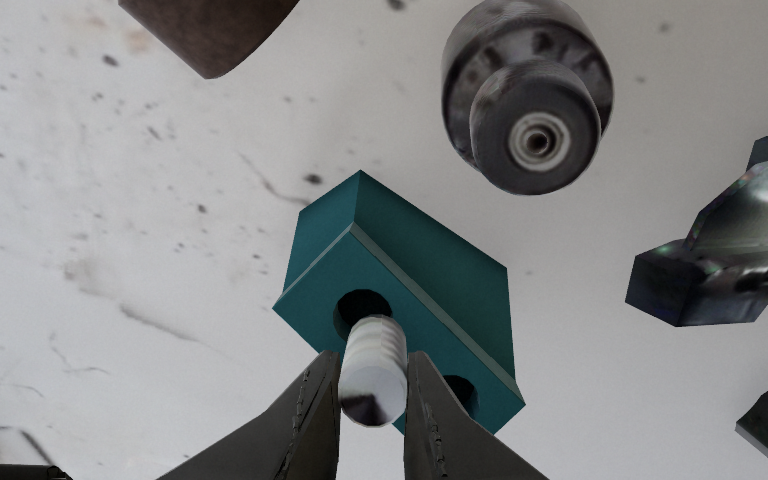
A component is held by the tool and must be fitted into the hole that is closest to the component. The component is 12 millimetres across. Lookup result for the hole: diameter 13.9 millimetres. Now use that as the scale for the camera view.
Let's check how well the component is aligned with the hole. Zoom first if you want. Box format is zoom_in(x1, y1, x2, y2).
zoom_in(300, 260, 460, 420)
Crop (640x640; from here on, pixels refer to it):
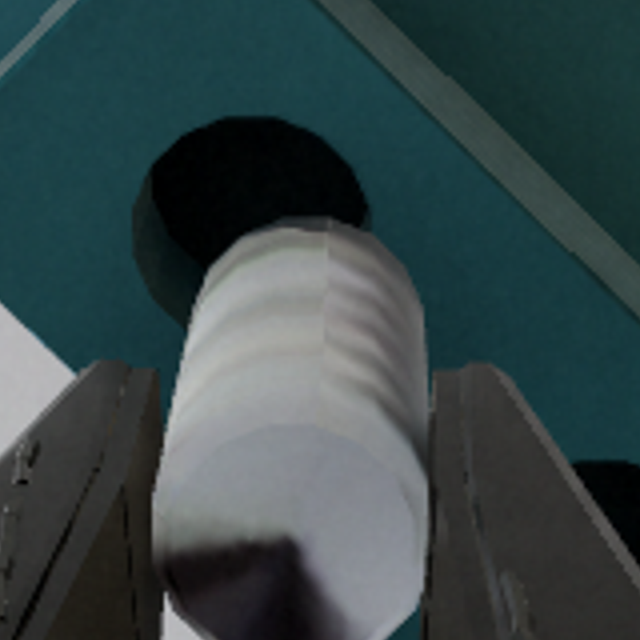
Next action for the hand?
Shift the component 3.8 mm left. Then push it straight in.
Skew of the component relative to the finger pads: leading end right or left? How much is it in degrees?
Left, 0.7°
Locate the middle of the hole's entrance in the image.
(251, 232)
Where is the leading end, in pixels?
(308, 322)
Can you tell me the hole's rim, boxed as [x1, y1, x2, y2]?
[132, 116, 370, 348]
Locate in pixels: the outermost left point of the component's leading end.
(192, 322)
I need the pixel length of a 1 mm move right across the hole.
17.2
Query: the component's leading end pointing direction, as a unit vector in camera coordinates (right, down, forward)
[0.01, -0.12, 0.99]
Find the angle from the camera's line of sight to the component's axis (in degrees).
14.1°
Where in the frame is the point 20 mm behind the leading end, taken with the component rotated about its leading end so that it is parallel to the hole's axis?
(296, 434)
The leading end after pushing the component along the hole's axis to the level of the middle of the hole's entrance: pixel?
(317, 239)
